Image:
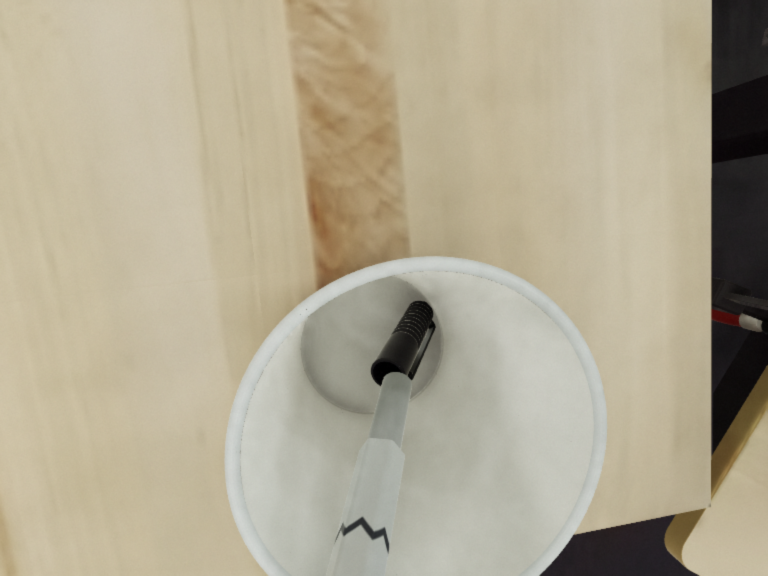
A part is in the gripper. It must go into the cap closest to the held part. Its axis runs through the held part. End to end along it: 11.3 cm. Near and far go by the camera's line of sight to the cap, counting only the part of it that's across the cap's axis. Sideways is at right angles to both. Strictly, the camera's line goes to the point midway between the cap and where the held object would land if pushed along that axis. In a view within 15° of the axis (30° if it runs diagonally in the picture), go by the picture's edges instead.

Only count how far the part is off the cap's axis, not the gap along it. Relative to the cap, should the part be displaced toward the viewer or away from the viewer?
Away from the viewer
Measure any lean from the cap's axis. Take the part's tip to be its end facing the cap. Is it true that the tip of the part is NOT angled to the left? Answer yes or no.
no
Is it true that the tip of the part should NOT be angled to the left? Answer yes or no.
yes
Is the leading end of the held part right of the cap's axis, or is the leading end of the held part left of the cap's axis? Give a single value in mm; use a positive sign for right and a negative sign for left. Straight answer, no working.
4.0
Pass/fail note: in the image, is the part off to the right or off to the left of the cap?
Off to the right
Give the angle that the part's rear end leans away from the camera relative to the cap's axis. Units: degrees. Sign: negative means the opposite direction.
0
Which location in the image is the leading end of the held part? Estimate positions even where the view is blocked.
(397, 383)
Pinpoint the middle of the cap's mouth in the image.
(387, 374)
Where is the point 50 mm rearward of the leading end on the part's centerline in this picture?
(362, 540)
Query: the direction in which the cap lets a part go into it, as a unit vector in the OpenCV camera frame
[0.31, -0.41, 0.86]
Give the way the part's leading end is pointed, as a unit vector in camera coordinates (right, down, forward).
[0.17, -0.48, 0.86]
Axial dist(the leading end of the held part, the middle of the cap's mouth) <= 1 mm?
No
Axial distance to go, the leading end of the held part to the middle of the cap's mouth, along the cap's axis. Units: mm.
12.5 mm
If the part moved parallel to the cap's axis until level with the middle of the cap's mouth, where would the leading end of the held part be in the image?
(408, 360)
